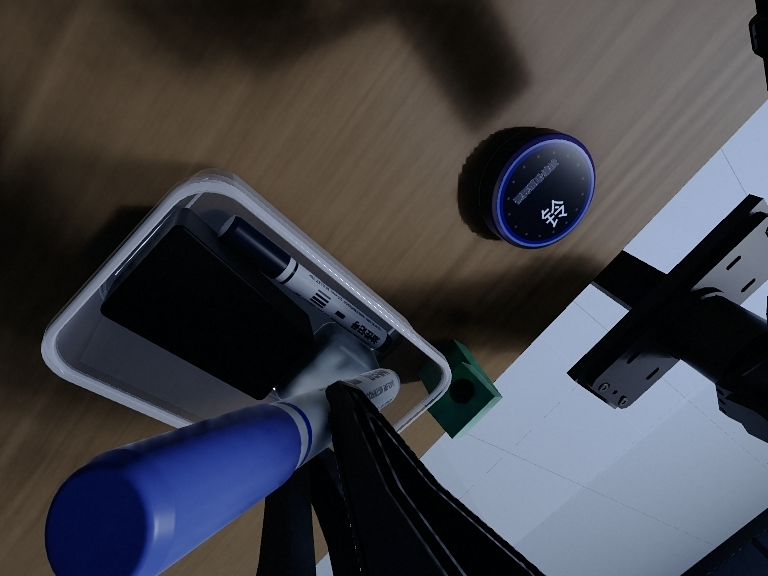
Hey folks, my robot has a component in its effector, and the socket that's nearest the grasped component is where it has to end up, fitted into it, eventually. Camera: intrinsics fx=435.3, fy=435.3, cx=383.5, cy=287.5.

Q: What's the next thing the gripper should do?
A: Tilt the component's back end 9 degrees up in the image and 11 degrees away from the camera, pivoting on its leading end. Shift the component 1.7 mm up in the image and 3.0 mm toward the camera. Then slide it straight in.
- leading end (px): (384, 385)
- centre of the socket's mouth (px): (461, 390)
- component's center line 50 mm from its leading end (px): (347, 404)
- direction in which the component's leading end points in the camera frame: [0.25, 0.08, 0.96]
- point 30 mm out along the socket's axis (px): (448, 389)
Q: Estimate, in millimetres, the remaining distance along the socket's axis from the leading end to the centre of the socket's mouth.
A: Can't tell exactly from this far: probably 113 to 145 mm. A closer look would help.
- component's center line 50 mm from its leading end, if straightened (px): (324, 378)
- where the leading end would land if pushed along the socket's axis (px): (457, 392)
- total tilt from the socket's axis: 14 degrees
